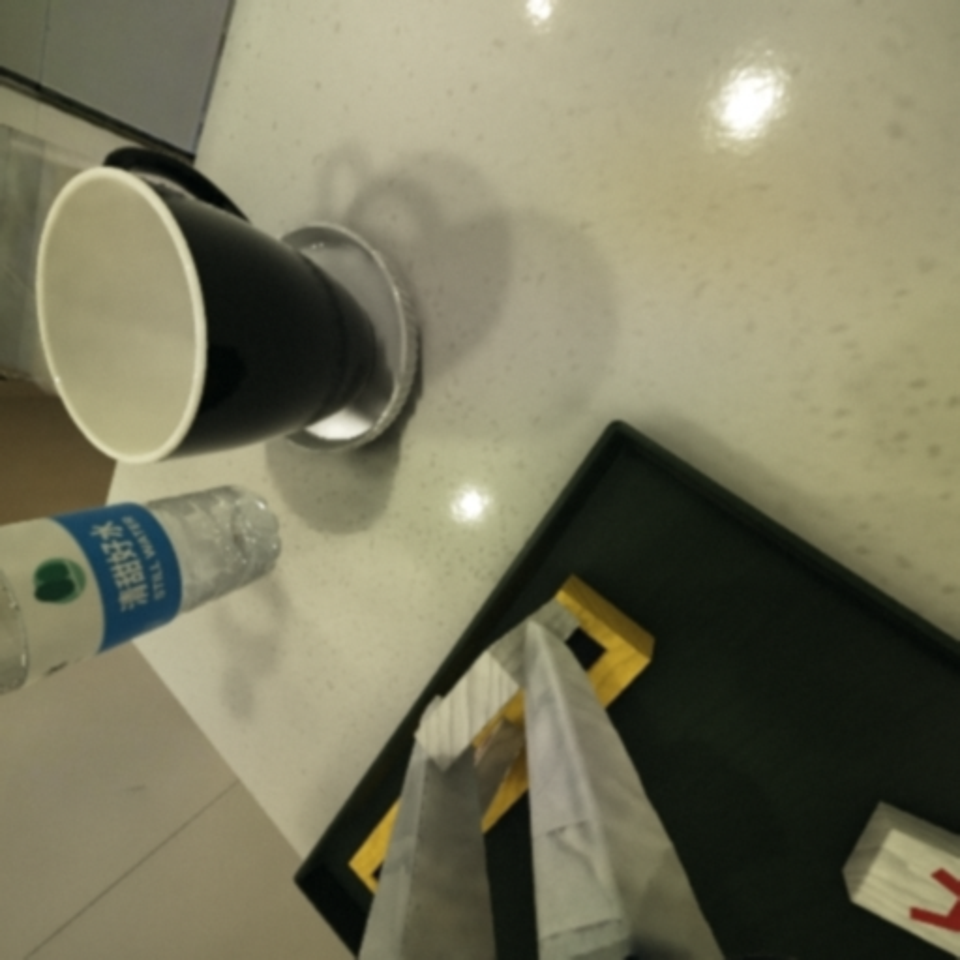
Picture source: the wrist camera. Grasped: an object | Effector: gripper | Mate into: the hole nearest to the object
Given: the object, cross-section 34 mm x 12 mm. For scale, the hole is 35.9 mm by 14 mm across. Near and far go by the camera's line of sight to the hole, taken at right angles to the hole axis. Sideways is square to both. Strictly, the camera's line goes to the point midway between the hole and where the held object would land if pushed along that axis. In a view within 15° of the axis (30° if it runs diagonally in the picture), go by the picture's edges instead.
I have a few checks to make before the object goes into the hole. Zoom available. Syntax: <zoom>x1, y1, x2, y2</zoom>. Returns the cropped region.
<zoom>330, 400, 790, 860</zoom>
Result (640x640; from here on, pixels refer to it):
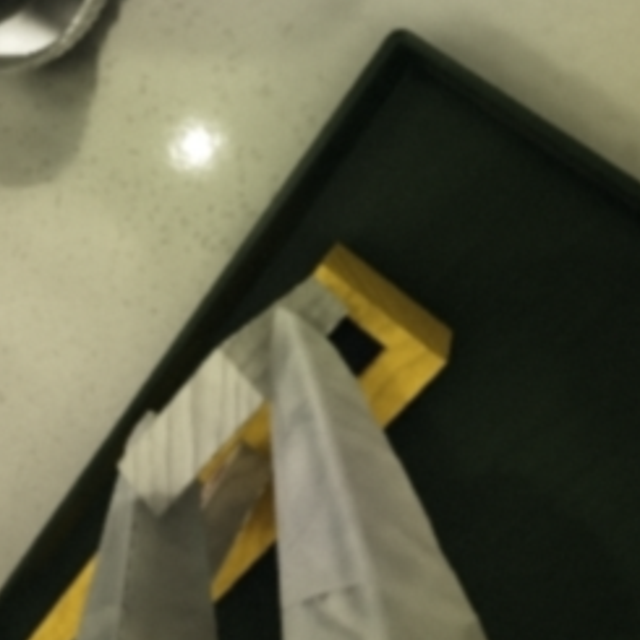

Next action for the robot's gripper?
Swing the object's tail end 5° right and 8° farther from the camera, pivoting on its leading end. Twist it 3° counterclockwise, as seen from its tail end. Move the object 13.1 mm right and 16.0 mm farther from the camera. Then slide it straight in.

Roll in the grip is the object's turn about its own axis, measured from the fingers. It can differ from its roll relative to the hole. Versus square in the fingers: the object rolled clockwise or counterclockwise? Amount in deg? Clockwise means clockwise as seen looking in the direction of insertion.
12° counterclockwise

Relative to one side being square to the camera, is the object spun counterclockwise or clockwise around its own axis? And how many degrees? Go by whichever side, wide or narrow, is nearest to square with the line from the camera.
4° counterclockwise

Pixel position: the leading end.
(291, 336)

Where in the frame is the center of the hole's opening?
(329, 373)

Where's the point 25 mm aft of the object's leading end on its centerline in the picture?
(253, 372)

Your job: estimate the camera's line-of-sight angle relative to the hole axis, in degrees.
35

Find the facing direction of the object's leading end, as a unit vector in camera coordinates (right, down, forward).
[0.45, 0.00, 0.89]

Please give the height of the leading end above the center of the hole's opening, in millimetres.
18.8

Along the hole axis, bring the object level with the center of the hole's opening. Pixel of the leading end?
(312, 304)

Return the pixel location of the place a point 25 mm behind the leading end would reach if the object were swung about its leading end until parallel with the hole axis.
(254, 391)
